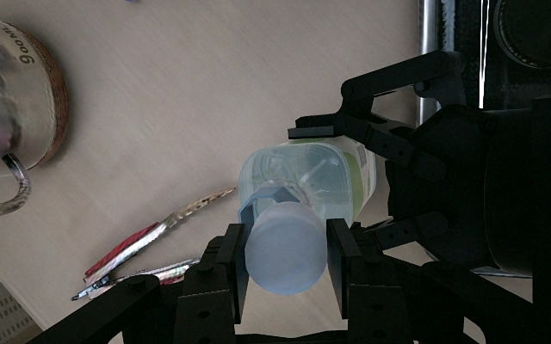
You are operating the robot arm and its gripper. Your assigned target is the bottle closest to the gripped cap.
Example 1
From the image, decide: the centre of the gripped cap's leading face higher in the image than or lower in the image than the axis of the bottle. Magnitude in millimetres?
Lower, 2.5 mm
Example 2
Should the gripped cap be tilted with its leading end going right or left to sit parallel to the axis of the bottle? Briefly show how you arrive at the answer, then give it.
Leading end at (289, 237)
20 mm back along its center line: (290, 257)
If it were straight, that would be at (275, 256)
The difference has a component of 14.7 px right
At about 2.59 px/mm, that's 14.7 / 2.59 = 5.7 mm
Its tail end leans asin(5.7 / 20) = 17° that way, so its leading end points left
So: Right
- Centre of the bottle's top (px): (264, 222)
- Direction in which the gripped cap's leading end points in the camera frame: [0.01, -0.21, 0.98]
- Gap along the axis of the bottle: 8.6 mm
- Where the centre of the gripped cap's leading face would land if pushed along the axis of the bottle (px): (294, 230)
